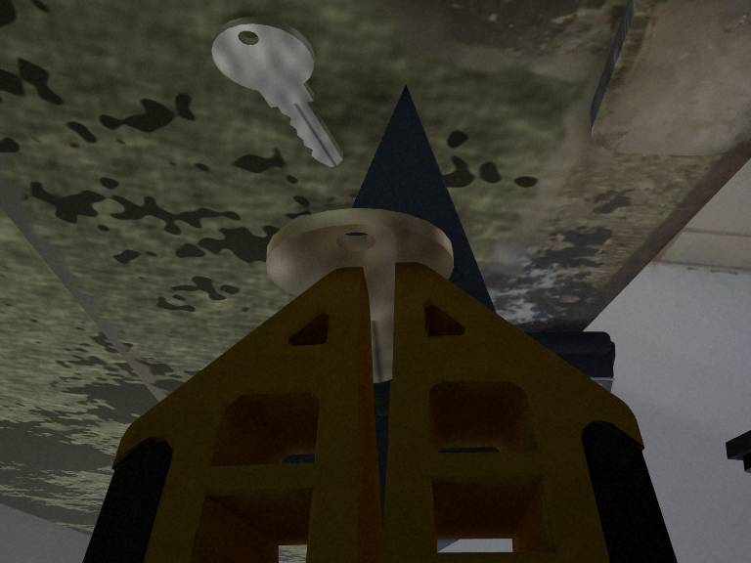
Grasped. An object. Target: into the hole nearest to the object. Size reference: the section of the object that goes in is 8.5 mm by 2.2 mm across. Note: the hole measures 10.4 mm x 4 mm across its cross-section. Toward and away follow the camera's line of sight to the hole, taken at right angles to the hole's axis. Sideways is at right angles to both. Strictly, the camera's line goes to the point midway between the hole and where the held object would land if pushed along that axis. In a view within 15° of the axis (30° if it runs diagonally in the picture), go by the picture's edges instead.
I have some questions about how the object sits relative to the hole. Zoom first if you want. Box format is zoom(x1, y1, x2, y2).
zoom(330, 340, 450, 460)
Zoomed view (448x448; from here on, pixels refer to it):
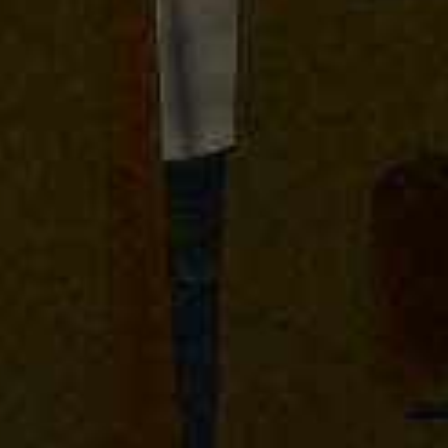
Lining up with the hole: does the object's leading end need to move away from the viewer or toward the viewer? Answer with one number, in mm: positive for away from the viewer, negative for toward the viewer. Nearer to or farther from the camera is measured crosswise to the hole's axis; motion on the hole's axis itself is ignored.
-0.9
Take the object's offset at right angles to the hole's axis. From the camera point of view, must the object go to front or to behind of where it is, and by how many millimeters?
To front, 0.9 mm
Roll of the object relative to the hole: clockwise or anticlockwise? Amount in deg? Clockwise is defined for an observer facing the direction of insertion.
Anticlockwise, 3.2°
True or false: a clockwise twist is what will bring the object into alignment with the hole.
True
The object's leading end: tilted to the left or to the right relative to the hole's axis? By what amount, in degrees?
Left, 6.1°
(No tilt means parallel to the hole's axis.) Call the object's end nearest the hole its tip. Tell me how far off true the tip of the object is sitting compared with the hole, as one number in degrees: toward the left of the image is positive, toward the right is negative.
6.1°
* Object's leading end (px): (179, 138)
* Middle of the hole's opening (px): (243, 247)
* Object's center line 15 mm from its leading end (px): (164, 37)
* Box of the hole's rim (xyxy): [151, 213, 334, 282]
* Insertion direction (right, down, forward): [0.16, 0.41, 0.90]
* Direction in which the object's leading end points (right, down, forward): [0.05, 0.43, 0.90]
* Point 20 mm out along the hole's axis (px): (187, 141)
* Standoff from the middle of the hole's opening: 18.3 mm
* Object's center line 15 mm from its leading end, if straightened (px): (127, 41)
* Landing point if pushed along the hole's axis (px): (231, 236)
